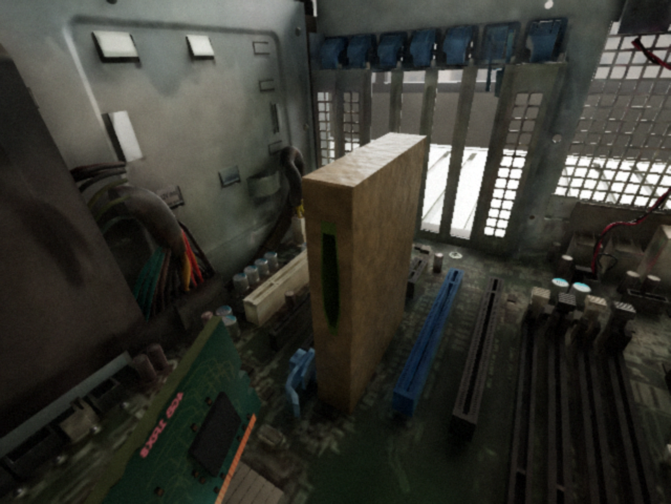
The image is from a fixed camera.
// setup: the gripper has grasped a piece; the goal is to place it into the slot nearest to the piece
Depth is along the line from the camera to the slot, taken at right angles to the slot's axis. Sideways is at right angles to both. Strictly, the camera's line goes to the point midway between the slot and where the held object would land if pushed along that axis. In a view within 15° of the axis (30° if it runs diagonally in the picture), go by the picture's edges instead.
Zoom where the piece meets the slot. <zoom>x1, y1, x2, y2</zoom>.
<zoom>90, 114, 480, 504</zoom>
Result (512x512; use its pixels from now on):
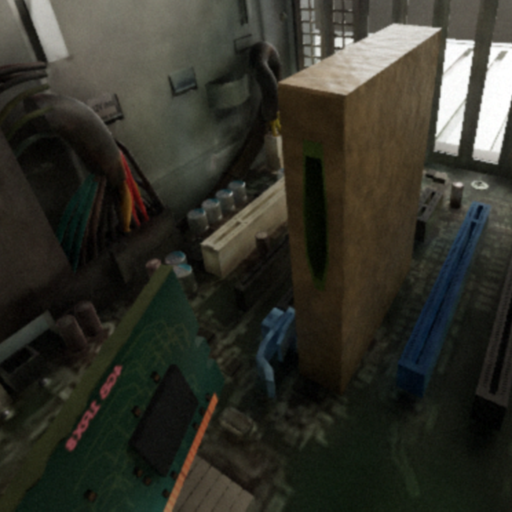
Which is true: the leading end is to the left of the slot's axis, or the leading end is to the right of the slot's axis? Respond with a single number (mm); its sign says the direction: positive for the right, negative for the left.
-1.9
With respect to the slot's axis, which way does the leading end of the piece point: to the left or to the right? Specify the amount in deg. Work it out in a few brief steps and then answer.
Leading end at (198, 331)
10 mm back along its center line: (163, 400)
If it were straight, that would be at (143, 388)
The difference has a component of 23.0 px to the right
At about 7.7 px/mm, that's 23.0 / 7.7 = 3.0 mm
Its back end leans asin(3.0 / 10) = 17° that way, so its leading end points to the left
Answer: left, 17°
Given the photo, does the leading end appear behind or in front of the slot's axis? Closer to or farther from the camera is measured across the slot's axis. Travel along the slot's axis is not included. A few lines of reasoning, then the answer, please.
Leading end at (198, 331), slot at (315, 224)
Gap along the axis ≈ 33.3 mm
Pushed straight in, it lands at (313, 213)
Its miss has a component of 6.7 px toward the viewer
Scale that way ≈ 3.23 px/mm
Offset = 6.7 / 3.23 = 2.1 mm
Answer: in front
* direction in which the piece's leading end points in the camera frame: [0.23, -0.62, 0.75]
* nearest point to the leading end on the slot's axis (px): (203, 344)
